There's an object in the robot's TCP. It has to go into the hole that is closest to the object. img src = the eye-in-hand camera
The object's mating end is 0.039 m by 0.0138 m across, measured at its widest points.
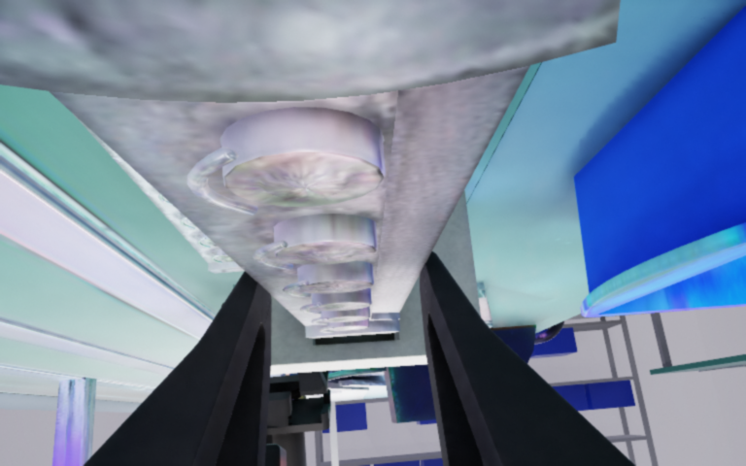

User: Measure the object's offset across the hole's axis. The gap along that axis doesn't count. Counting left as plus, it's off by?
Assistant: 1.7 mm
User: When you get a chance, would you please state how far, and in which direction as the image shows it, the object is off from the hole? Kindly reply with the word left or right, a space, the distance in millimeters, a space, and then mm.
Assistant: left 1.7 mm
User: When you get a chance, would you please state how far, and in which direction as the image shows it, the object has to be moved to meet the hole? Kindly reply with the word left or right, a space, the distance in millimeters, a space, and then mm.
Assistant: right 1.7 mm
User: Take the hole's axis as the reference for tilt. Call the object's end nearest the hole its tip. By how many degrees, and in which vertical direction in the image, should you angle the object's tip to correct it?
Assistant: 4° down
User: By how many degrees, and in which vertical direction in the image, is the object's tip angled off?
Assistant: 4° up
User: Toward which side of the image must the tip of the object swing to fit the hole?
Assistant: Left
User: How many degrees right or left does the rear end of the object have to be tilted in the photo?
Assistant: 2° right.
